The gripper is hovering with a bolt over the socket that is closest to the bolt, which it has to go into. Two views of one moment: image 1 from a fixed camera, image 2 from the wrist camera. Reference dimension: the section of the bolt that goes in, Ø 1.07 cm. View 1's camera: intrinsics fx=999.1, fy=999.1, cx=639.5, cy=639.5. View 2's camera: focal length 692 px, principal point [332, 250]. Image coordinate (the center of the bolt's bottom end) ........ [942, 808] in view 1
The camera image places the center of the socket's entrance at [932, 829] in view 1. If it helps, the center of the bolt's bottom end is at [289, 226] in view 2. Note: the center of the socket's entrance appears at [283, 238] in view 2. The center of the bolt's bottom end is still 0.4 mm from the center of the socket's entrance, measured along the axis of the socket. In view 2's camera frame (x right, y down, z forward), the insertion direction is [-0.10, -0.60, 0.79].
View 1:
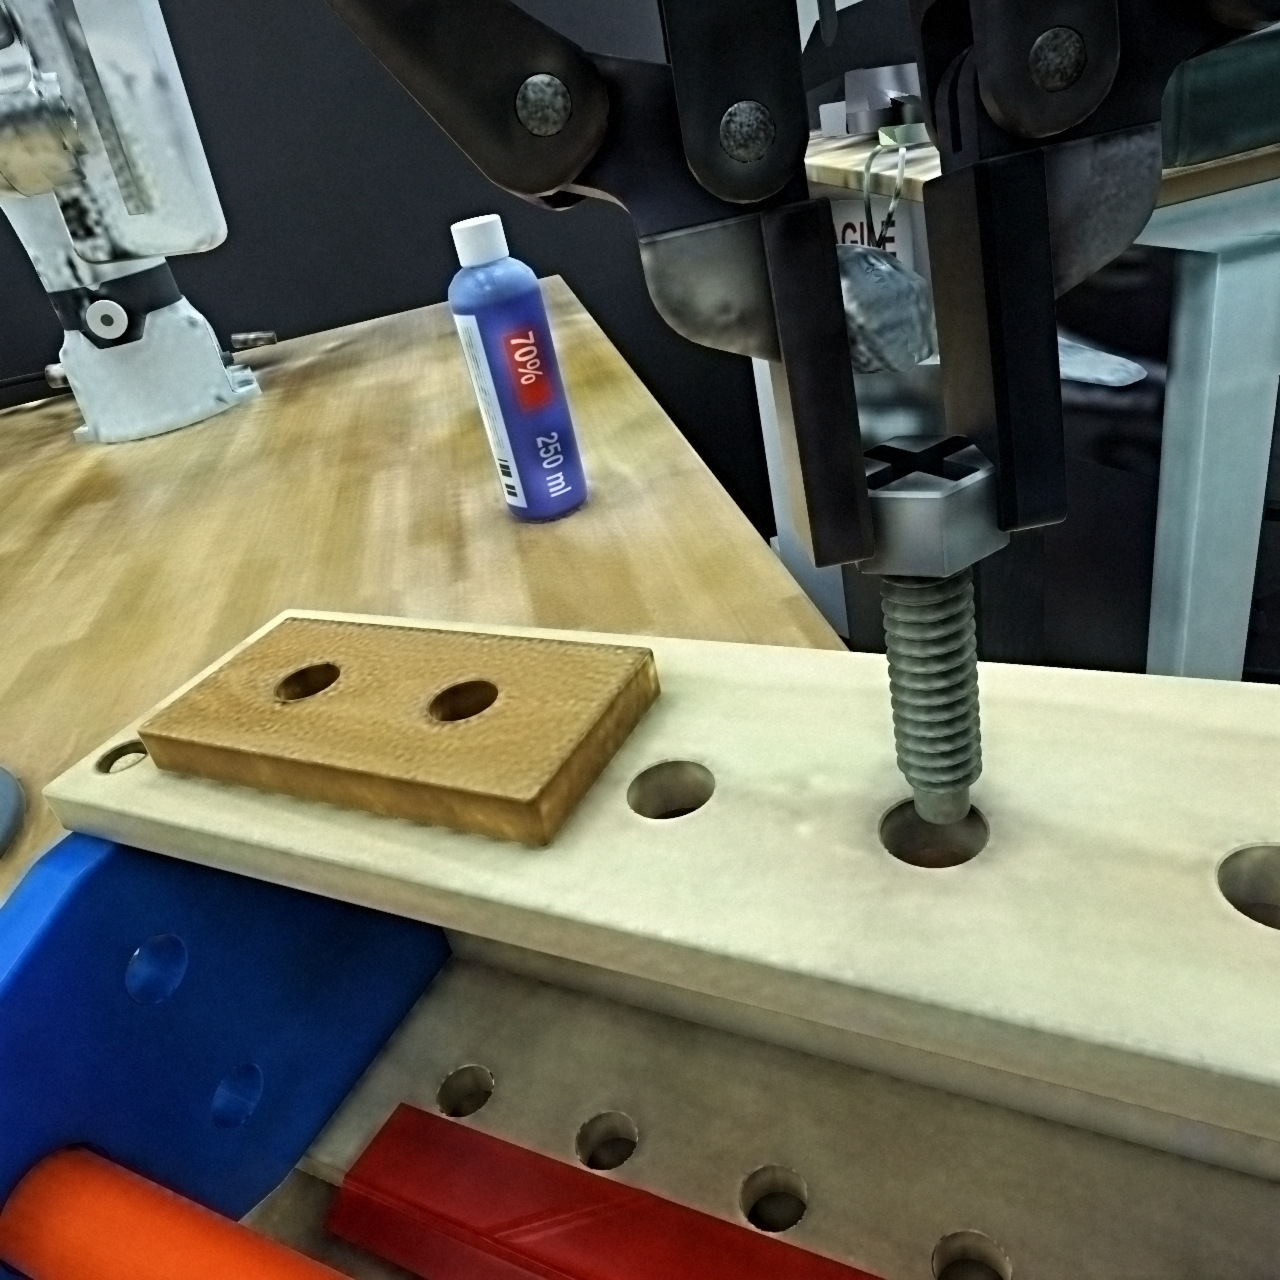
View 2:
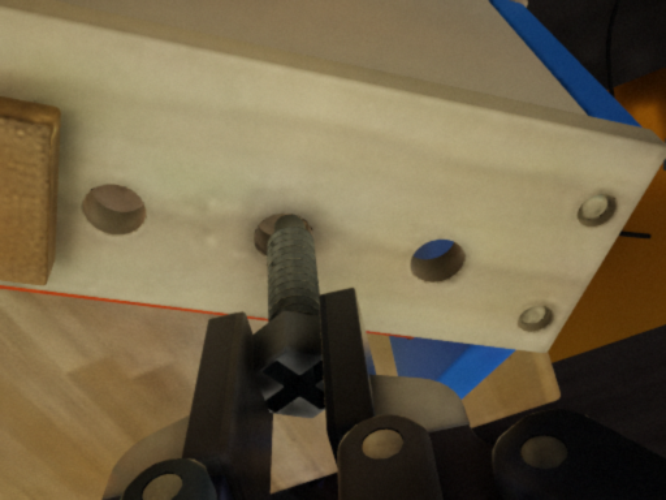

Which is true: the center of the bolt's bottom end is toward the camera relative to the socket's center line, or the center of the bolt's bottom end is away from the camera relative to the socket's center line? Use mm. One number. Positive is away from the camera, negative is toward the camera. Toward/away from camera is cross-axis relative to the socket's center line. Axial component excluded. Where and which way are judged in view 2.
-3.7
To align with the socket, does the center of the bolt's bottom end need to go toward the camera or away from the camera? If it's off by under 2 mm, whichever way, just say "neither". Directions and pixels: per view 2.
away
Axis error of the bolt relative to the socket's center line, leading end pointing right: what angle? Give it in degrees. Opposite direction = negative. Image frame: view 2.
1
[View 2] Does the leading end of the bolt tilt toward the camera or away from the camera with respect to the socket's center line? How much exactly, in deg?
1 deg away
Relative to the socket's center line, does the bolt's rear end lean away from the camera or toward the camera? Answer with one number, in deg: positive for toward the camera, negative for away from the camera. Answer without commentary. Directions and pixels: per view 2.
1
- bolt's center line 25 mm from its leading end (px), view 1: [931, 656]
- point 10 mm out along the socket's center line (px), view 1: [929, 772]
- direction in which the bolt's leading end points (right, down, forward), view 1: [0.20, 0.85, 0.48]
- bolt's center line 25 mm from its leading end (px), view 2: [293, 292]
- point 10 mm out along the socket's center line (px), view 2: [285, 263]
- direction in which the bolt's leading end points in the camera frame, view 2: [-0.09, -0.59, 0.80]
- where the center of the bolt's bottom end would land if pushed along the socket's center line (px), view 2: [289, 225]
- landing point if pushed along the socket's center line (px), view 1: [942, 810]
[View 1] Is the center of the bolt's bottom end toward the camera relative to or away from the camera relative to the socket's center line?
away
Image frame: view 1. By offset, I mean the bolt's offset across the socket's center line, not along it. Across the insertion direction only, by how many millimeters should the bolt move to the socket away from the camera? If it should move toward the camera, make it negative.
-3.8 mm
